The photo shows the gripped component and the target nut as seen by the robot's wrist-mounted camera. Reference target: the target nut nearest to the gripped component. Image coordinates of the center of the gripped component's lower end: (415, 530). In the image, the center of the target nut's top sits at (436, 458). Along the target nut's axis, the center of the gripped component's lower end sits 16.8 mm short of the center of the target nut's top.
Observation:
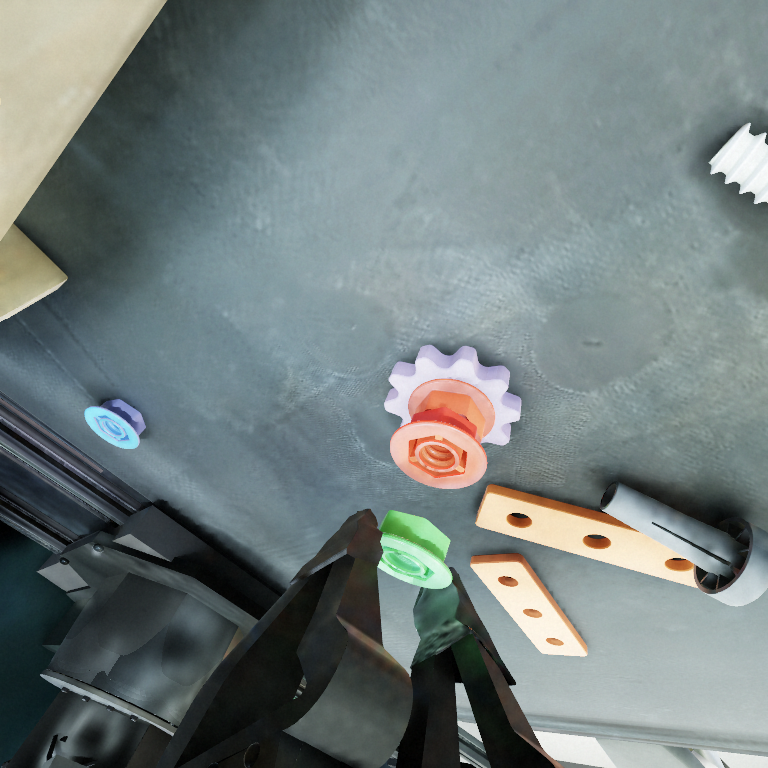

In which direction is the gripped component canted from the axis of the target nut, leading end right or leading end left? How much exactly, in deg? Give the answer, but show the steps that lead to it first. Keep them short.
Leading end at (415, 530)
10 mm back along its center line: (405, 556)
If it were straight, that would be at (408, 556)
The difference has a component of 2.9 px left
At about 2.94 px/mm, that's 2.9 / 2.94 = 1.0 mm
Its tail end leans asin(1.0 / 10) = 6° that way, so its leading end points right
Final answer: 6° right

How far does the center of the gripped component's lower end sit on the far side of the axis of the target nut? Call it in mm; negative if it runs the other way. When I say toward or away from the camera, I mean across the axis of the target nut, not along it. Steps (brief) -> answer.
Leading end at (415, 530), target nut at (436, 458)
Gap along the axis ≈ 16.8 mm
Pushed straight on, it lands at (425, 492)
Its miss has a component of 35.8 px farther from the camera
Scale that way ≈ 1.64 px/mm
Offset = 35.8 / 1.64 = 21.8 mm
Final answer: 21.8

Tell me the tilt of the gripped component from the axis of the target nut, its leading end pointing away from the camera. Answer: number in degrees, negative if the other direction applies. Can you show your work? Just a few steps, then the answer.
If it were straight, the gripped component would be seen about 60° from end-on
It's seen about 67° from end-on
Its tail end leans 67 - 60 = 7° farther from the camera, so its leading end points closer to the camera
Final answer: -7

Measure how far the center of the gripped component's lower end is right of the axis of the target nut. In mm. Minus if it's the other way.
-0.7
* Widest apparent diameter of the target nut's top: 100 px
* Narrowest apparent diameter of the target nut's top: 63 px
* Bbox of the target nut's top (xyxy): [389, 423, 486, 490]
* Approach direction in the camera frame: [0.29, -0.63, 0.72]
